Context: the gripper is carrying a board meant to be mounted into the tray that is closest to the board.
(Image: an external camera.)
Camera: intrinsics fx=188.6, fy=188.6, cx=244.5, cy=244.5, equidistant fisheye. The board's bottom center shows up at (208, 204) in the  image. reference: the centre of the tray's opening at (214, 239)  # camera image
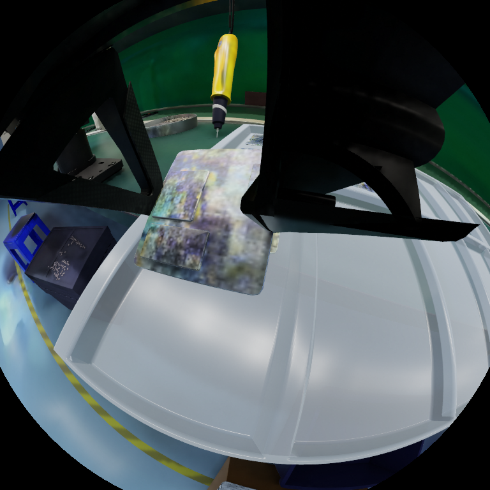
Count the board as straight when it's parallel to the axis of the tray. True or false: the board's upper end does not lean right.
true
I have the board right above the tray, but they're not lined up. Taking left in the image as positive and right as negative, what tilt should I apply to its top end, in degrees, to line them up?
-14.6°
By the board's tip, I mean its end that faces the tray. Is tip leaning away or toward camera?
away
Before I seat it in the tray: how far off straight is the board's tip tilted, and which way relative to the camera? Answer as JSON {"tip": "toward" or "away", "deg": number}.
{"tip": "away", "deg": 20.7}
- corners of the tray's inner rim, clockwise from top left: (203, 164), (303, 177), (264, 457), (65, 358)
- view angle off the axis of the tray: 44.0°
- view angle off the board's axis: 37.0°
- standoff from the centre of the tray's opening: 21.4 mm
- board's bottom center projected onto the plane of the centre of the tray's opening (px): (213, 238)
